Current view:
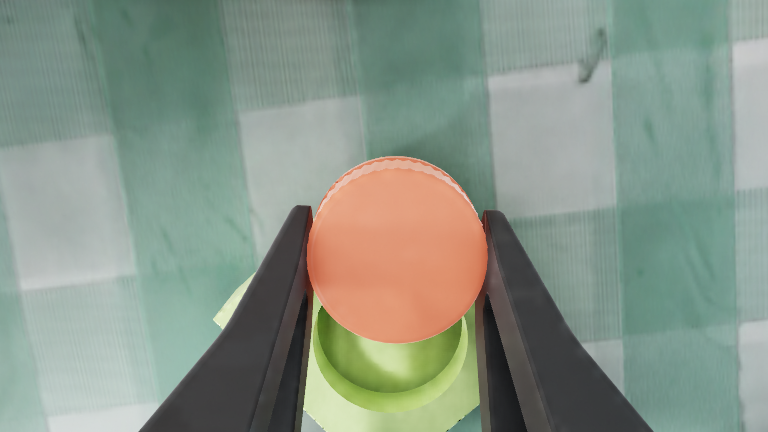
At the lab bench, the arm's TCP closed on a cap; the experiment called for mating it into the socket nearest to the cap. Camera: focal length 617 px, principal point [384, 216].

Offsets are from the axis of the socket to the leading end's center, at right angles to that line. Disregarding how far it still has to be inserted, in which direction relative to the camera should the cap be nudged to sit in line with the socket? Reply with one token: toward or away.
away
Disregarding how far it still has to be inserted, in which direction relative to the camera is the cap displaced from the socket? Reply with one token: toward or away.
toward
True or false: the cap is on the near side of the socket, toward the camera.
True
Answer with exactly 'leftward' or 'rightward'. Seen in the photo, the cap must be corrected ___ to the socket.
leftward
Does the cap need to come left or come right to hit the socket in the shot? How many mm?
Left, 2.6 mm
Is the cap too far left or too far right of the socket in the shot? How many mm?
Right, 2.6 mm
